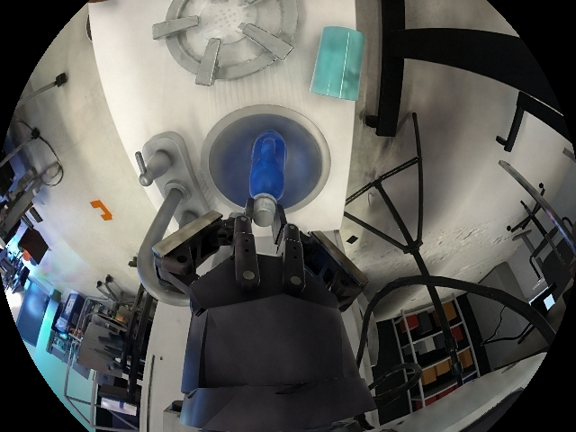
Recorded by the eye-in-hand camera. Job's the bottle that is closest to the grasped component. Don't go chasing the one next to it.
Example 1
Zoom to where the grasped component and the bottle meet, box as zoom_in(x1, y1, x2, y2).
zoom_in(210, 160, 310, 260)
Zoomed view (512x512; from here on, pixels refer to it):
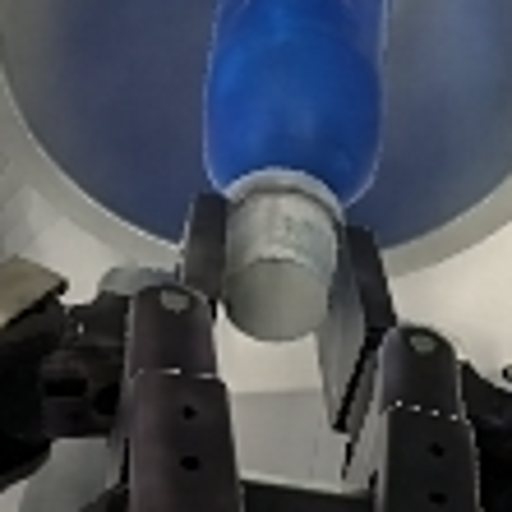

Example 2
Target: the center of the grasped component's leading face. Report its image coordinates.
(277, 225)

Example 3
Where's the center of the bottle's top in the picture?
(290, 170)

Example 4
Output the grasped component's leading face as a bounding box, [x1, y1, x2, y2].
[211, 167, 344, 279]

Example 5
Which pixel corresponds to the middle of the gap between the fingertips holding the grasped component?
(272, 257)

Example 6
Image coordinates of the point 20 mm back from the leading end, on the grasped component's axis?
(276, 287)

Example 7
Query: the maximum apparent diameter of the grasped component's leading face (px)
133 px

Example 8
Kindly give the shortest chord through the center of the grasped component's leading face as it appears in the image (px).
111 px

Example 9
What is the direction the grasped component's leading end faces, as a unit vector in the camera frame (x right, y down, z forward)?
[-0.09, -0.59, 0.80]

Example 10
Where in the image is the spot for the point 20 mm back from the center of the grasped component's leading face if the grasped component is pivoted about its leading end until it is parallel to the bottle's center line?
(273, 298)

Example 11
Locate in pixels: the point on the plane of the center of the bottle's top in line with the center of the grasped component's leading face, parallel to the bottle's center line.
(281, 170)

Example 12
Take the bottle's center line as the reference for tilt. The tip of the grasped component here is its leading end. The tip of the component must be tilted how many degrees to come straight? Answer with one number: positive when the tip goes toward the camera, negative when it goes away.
+7°

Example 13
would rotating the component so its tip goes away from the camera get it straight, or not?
no

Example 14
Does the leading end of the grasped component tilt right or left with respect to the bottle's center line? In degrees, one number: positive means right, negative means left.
-1
